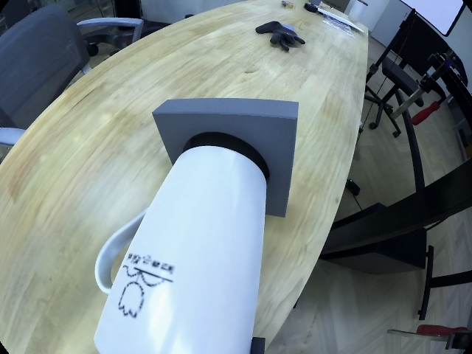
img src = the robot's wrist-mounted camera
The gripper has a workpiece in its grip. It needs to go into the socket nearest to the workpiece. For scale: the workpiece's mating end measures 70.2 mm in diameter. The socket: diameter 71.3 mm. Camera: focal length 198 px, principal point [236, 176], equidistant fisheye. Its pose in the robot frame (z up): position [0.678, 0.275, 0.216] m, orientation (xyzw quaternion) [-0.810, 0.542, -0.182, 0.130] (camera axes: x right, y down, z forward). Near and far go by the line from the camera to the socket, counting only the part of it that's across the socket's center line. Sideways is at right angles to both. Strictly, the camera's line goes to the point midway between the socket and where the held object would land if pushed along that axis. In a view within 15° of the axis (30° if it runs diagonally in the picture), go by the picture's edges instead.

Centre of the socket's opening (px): [223, 171]
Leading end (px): [220, 177]
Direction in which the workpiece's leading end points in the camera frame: [0.20, -0.79, 0.59]
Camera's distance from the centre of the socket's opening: 15.1 cm
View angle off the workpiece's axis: 55°
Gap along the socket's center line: 7 mm
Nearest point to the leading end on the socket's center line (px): [220, 177]
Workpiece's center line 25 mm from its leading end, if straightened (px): [207, 203]

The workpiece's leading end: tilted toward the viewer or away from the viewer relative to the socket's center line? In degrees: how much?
Toward, 3°

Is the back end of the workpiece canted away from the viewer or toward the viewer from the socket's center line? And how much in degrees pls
Away, 3°

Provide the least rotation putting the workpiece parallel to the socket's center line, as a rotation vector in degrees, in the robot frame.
[-2, 4, -7]

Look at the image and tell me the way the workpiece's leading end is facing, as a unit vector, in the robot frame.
[0.98, 0.12, -0.18]

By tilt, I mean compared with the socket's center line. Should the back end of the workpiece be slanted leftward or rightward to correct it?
It should be slanted leftward.

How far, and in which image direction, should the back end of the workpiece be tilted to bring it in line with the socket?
7° to the left
